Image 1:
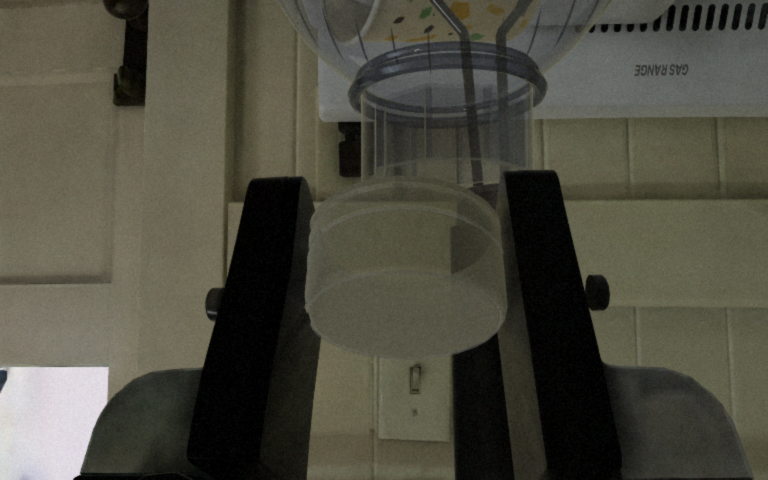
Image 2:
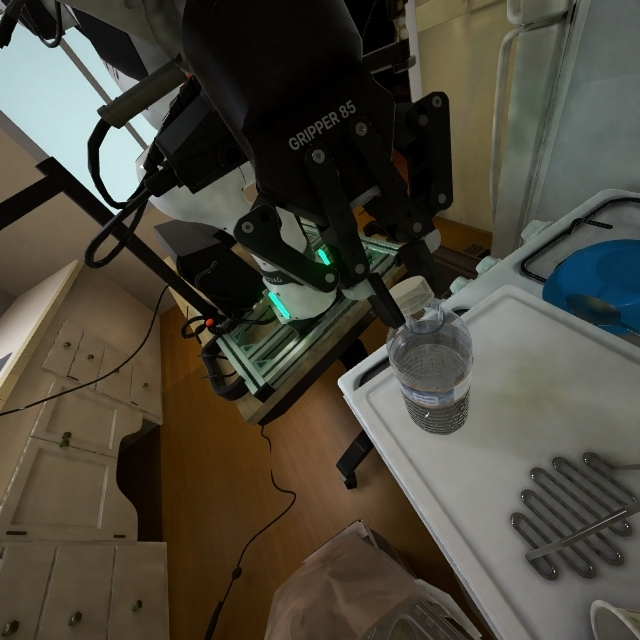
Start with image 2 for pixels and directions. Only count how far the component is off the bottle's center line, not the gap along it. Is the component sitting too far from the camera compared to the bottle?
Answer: No

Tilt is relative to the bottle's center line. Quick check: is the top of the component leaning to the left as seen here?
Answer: Yes.

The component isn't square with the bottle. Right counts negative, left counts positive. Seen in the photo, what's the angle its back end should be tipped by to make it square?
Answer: -17°

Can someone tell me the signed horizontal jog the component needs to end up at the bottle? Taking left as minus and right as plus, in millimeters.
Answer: +4.9 mm

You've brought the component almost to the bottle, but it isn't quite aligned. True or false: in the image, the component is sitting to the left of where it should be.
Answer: True

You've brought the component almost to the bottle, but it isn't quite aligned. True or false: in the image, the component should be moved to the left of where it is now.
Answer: False

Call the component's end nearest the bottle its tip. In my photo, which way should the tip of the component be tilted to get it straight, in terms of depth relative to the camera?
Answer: Away from the camera

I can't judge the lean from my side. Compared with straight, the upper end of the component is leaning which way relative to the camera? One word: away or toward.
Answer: away

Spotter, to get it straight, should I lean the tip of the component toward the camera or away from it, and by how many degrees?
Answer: Away from the camera, 26°
